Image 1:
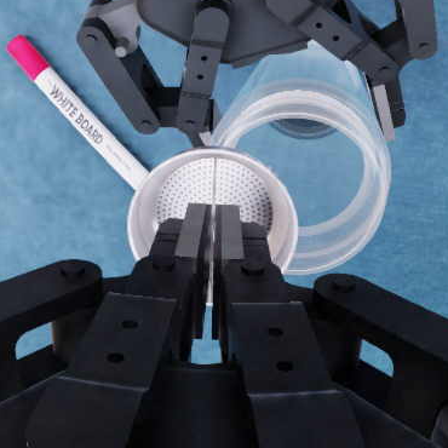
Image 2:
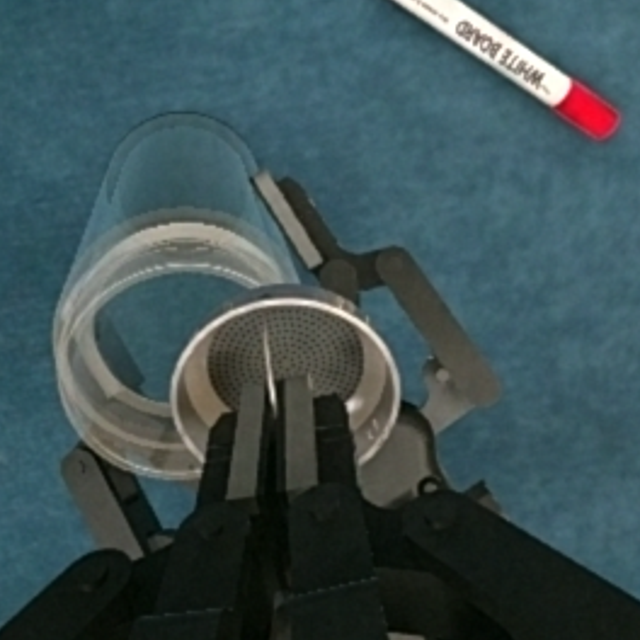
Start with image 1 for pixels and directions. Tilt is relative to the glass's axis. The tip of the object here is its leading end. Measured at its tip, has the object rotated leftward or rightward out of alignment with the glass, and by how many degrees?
Leftward, 7.0°

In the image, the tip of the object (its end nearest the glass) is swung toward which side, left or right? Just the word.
left

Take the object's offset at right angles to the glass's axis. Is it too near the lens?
No

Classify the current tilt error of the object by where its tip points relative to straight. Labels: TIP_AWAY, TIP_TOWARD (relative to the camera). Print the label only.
TIP_AWAY

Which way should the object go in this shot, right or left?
It should go right.

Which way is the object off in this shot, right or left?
It's off to the left.
